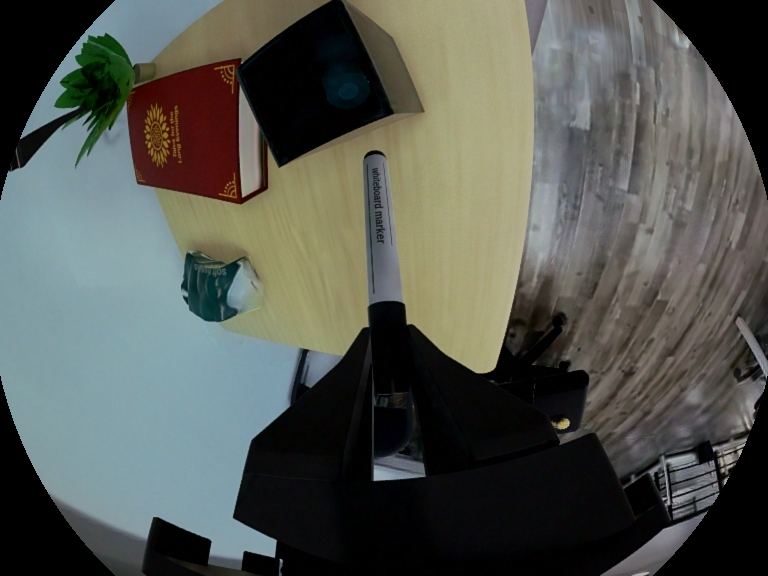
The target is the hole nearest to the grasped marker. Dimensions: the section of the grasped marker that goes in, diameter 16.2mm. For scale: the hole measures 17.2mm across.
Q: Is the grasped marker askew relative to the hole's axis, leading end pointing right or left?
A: Right
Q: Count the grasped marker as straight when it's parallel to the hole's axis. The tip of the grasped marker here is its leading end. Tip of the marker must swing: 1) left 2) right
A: 1
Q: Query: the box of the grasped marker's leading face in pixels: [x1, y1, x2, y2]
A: [363, 149, 385, 165]
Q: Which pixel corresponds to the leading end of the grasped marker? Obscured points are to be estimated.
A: [374, 157]
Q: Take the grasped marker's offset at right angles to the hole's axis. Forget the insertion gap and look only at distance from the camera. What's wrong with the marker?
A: Too far from the camera.
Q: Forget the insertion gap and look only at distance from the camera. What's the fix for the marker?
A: Move it toward the camera.
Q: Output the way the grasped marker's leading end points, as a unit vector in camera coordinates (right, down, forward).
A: [-0.07, -0.91, 0.40]
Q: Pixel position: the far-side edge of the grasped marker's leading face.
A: [377, 165]
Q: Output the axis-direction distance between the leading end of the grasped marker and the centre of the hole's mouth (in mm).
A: 87.2 mm
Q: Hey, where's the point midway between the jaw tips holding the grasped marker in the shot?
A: [388, 336]
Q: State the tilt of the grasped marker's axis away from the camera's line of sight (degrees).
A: 39.0 deg
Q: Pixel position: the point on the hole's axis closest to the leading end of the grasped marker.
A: [373, 150]
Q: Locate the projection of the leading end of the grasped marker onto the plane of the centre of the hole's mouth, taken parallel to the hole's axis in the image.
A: [349, 97]
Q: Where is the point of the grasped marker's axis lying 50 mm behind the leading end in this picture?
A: [379, 214]
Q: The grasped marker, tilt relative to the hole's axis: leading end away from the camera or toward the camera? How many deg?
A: Away, 6.7 deg
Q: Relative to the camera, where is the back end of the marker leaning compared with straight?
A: Toward the camera
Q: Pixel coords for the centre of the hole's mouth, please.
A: [348, 91]
